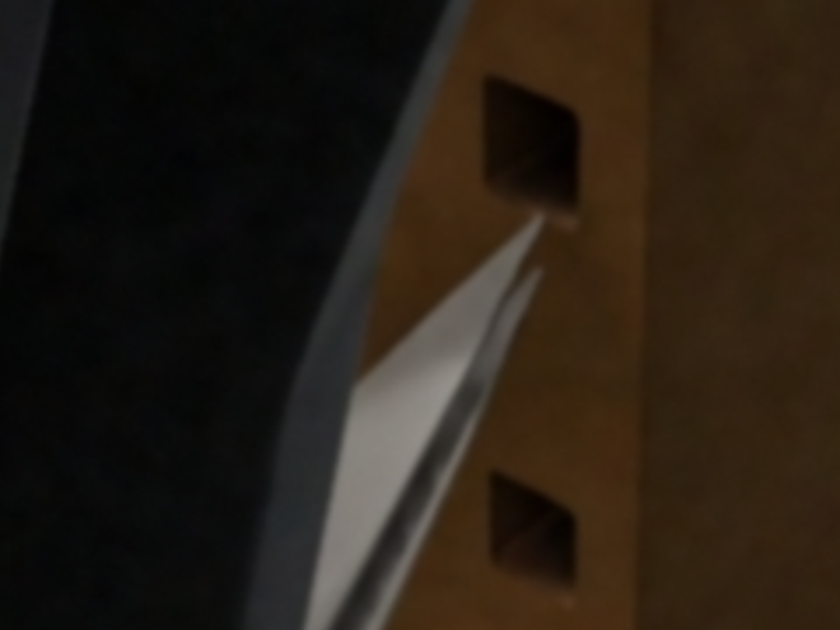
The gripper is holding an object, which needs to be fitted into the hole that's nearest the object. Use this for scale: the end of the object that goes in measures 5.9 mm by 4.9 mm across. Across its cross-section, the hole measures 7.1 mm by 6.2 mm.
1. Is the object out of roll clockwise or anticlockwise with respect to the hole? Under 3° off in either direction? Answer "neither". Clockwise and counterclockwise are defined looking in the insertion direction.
neither

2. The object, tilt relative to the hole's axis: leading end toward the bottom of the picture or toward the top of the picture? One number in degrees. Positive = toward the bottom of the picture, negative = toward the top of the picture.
-11

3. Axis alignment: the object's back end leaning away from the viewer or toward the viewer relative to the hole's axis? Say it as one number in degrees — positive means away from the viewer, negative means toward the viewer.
-20

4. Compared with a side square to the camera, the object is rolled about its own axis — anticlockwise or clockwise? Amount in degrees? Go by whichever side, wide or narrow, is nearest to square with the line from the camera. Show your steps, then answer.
Across its leading end, its midline runs from (533, 244) to (547, 247)
Square to the camera, that would run from (534, 241) to (546, 250)
So it's rolled about 29° anticlockwise
So: Anticlockwise, 29°

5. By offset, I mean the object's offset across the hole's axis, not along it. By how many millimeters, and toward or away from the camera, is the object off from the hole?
2.5 mm away from the camera.

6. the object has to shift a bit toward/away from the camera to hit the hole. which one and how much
toward, 2.5 mm

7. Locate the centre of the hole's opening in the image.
(530, 153)

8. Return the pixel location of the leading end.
(540, 245)

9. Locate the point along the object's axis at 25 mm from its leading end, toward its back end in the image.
(353, 508)

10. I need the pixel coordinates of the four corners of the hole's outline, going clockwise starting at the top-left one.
(482, 69), (579, 111), (578, 236), (484, 192)

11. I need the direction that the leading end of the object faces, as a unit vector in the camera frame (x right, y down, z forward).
[0.30, -0.49, 0.82]

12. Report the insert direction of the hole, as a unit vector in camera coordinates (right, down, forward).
[0.63, -0.46, 0.63]

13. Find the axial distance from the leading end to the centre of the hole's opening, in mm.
0.6 mm

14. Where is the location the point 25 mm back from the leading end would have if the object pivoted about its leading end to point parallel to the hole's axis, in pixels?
(174, 488)

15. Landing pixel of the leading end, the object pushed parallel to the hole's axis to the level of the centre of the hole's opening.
(548, 240)
